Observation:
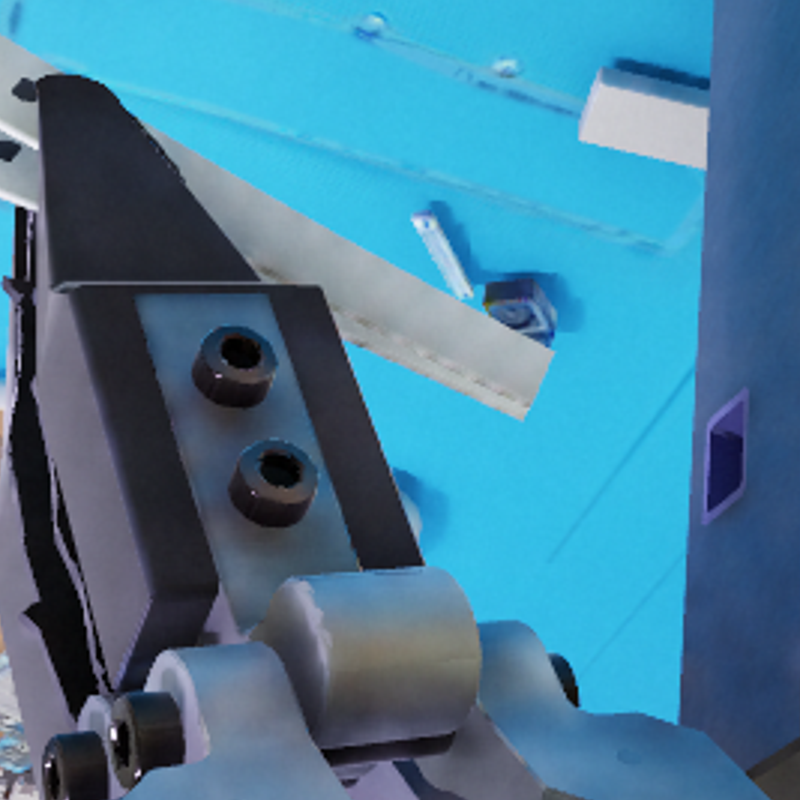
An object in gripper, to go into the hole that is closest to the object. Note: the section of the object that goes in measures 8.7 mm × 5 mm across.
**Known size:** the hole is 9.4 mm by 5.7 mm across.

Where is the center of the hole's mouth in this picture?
[725, 455]

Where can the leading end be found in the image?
[538, 386]

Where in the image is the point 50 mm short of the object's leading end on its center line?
[14, 123]

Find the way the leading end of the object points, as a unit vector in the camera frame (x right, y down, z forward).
[0.89, 0.45, 0.02]

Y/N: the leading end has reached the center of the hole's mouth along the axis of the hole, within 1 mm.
no

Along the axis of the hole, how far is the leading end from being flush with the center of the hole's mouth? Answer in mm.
18.8 mm

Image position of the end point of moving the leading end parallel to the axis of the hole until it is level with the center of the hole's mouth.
[725, 458]

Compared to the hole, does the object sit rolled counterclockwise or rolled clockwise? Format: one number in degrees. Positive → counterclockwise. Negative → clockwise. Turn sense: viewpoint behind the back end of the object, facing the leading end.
9

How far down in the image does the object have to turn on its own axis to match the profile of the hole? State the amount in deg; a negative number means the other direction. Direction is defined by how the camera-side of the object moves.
9

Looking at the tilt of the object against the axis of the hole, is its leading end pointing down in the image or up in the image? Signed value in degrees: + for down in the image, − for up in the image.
6

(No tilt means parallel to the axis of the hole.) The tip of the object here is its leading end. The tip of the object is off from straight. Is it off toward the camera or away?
toward

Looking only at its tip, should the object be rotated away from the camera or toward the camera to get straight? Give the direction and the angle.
Away from the camera, 17°

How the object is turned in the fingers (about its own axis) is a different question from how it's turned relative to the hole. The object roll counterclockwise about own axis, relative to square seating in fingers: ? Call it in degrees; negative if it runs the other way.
1
